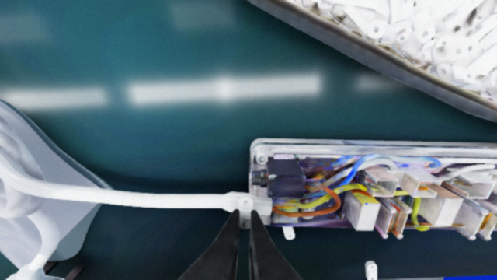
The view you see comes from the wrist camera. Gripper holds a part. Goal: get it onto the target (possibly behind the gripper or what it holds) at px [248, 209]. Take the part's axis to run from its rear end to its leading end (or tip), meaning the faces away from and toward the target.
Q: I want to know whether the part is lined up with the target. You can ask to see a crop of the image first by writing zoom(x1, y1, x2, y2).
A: zoom(190, 150, 290, 250)
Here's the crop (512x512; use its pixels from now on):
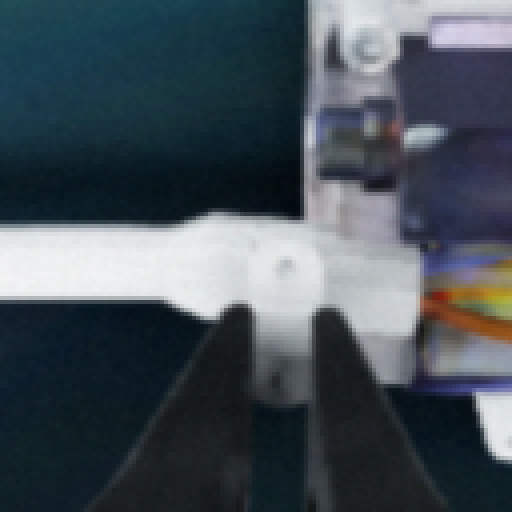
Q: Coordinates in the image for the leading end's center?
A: (284, 307)
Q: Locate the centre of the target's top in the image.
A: (299, 306)
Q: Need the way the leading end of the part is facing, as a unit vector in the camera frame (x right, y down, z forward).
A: [0.01, -0.29, 0.96]
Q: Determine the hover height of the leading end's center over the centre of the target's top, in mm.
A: 4.5 mm
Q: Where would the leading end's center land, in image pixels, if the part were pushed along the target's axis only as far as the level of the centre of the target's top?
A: (285, 280)
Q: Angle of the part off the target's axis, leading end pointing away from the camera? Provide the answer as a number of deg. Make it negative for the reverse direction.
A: +1.1
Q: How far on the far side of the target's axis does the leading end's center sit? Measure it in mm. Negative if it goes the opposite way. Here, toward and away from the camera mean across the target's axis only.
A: -3.5
